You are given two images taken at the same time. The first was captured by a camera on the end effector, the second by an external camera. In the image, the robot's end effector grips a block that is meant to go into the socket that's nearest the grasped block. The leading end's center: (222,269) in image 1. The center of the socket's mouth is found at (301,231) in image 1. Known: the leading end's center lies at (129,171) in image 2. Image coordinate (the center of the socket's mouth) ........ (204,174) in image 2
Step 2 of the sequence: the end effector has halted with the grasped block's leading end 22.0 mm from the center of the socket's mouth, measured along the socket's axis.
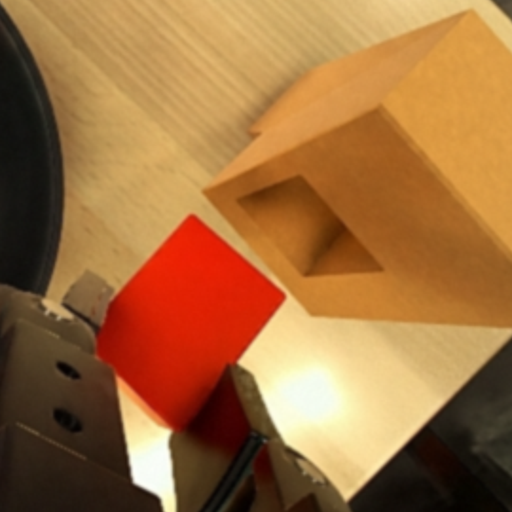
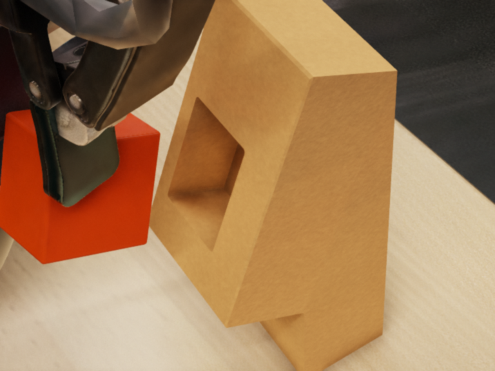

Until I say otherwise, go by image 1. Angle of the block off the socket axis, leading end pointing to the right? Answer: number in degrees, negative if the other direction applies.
-4

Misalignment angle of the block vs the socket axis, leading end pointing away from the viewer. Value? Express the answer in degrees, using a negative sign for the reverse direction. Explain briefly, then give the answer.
If it were straight, the block would be seen about 73° from end-on
It's seen about 73° from end-on
Its back end leans 73 - 73 = 0°
Answer: 0

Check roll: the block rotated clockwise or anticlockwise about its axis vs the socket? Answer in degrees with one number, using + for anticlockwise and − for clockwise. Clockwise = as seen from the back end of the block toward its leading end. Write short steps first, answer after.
Across its leading end, its midline runs from (180,231) to (266,307)
Matched to the socket, that would run from (183,229) to (262,308)
So it's rolled about 13° anticlockwise
Answer: 13

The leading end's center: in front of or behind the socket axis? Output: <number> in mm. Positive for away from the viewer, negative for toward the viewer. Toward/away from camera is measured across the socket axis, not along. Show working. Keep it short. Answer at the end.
Image 1: leading end at (222,269), socket at (301,231)
Image 2: leading end at (129,171), socket at (204,174)
Let g be the gap along the axis, d the offset away from image 1's camera, and s the offset to the right in image 1
s ≈ -7.6 mm
In image 1 it looks 19.7 mm out along the axis: 0.91 g + 0.42 d + 0.01 s = 19.7
In image 2 it looks -3.6 mm across the axis (down is positive): 0.91 d + 0.42 s = -3.6
Solving: g = 21.9 mm, d = -0.4 mm
Answer: -0.4

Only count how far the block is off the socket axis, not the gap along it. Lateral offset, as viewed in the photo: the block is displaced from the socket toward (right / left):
Left

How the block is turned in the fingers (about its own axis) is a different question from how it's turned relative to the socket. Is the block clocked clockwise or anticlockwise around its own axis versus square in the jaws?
Anticlockwise
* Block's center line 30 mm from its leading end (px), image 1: (141,365)
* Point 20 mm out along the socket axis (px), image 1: (250,286)
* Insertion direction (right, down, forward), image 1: [0.70, -0.62, 0.34]
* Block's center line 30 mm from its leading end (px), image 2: (42,185)
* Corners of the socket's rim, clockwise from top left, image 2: (196,95), (245,150), (212,253), (167,196)
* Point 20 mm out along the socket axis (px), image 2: (147,181)
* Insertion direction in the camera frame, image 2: [0.82, -0.10, 0.56]
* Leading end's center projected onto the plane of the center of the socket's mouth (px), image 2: (191,164)
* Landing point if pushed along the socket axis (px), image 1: (279,210)
